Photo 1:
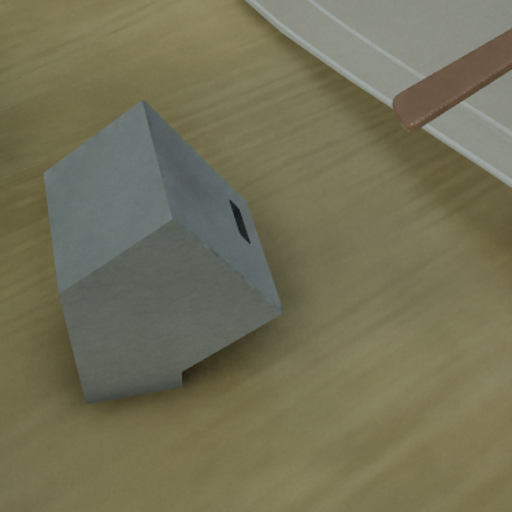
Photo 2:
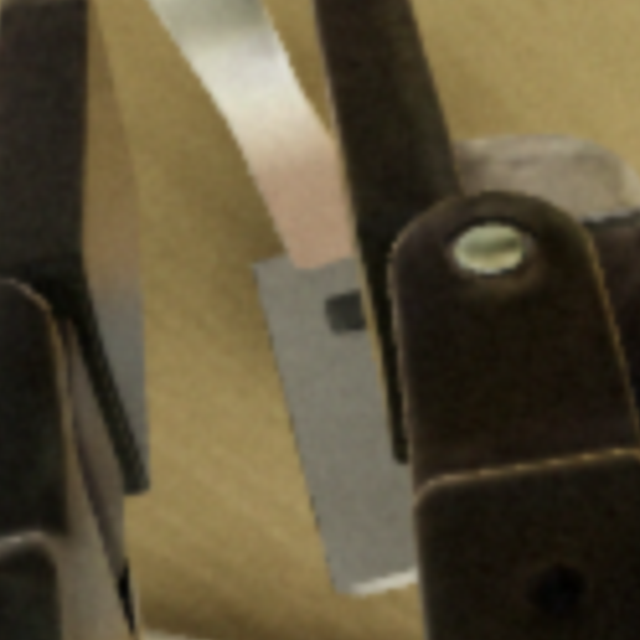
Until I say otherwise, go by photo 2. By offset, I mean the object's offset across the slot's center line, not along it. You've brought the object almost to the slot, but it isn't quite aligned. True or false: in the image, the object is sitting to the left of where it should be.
False
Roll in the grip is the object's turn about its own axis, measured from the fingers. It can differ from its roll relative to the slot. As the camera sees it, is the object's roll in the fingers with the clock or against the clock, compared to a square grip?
against the clock
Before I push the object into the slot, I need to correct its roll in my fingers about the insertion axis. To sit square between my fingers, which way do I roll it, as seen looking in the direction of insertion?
Clockwise
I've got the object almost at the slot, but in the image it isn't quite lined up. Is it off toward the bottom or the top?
bottom
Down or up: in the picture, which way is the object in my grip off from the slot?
down
